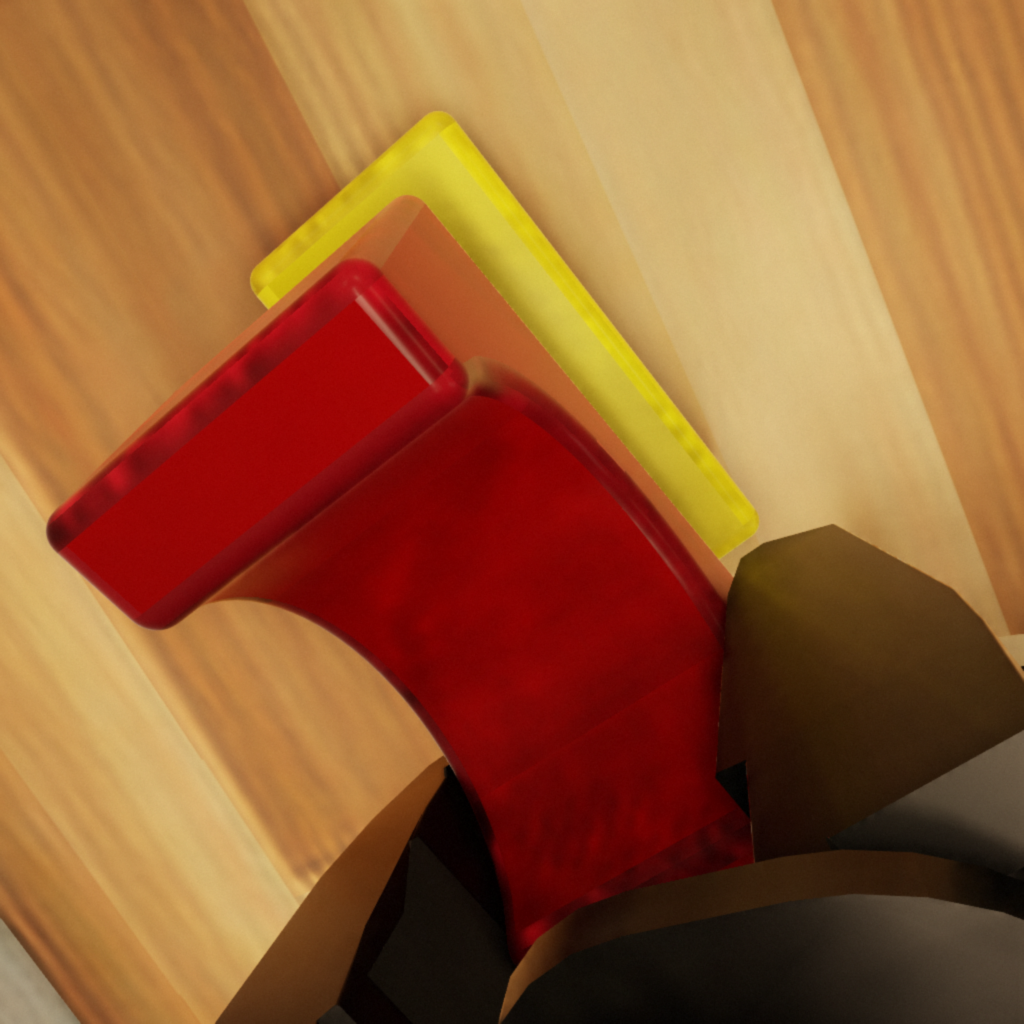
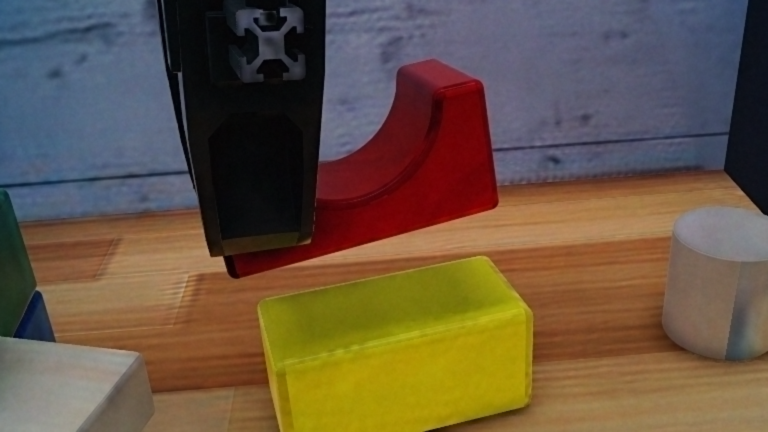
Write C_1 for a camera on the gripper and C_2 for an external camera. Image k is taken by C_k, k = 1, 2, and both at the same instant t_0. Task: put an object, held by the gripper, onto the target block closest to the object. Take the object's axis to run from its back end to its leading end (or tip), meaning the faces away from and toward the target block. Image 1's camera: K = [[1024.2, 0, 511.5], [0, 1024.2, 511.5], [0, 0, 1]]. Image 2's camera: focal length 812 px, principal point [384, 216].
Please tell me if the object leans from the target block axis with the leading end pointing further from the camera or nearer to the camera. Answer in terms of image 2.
Nearer
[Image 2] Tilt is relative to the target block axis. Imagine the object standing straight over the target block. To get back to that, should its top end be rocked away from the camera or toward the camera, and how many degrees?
Toward the camera, 5 degrees.
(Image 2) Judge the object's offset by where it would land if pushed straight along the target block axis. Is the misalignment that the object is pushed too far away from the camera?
Yes
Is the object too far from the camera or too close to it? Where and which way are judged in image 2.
Too far from the camera, by 4.1 mm.
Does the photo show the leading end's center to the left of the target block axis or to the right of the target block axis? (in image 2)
Left
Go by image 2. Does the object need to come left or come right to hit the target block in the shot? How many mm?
Right, 6.9 mm
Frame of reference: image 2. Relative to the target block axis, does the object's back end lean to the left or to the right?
Left
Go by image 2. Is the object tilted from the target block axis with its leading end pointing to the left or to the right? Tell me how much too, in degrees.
Right, 6°
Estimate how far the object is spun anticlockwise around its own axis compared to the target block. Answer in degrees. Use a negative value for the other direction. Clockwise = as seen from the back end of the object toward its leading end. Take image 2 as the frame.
0
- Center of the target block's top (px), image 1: [512, 409]
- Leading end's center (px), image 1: [503, 533]
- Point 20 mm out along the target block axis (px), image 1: [510, 453]
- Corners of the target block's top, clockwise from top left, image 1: [239, 279], [438, 103], [767, 530], [575, 668]
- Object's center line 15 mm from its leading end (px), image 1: [495, 614]
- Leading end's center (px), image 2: [354, 221]
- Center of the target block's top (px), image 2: [391, 303]
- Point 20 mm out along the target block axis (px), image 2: [386, 228]
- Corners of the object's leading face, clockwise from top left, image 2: [219, 232], [455, 170], [502, 209], [231, 284]
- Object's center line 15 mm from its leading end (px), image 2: [342, 159]
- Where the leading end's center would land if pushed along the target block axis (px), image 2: [361, 296]
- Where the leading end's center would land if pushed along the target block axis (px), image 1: [506, 477]
